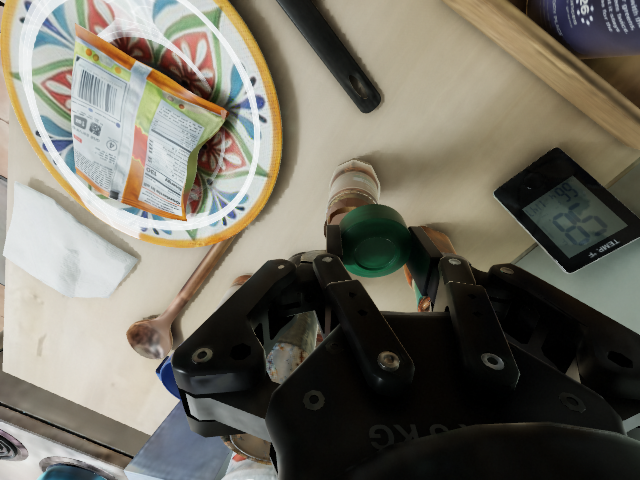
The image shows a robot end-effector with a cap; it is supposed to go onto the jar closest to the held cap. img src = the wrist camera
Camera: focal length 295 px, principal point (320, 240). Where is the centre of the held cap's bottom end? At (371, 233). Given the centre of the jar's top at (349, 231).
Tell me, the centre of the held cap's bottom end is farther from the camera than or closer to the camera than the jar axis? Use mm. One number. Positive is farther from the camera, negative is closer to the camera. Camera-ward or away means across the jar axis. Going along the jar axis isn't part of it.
-8.3

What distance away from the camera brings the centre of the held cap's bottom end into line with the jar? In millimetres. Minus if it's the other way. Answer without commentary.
8.3

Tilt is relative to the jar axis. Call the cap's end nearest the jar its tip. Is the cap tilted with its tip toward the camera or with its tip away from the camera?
It's tilted 8° with its tip toward the camera.

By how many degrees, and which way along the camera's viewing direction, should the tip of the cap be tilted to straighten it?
8° away from the camera

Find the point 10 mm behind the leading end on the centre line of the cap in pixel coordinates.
(373, 244)

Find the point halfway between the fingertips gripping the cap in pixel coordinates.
(371, 240)

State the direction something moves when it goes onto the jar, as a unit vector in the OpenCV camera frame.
[0.13, -0.48, 0.87]

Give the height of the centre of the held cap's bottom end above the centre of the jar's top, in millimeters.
17.9

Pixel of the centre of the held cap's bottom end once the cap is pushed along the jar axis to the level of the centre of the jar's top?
(370, 220)
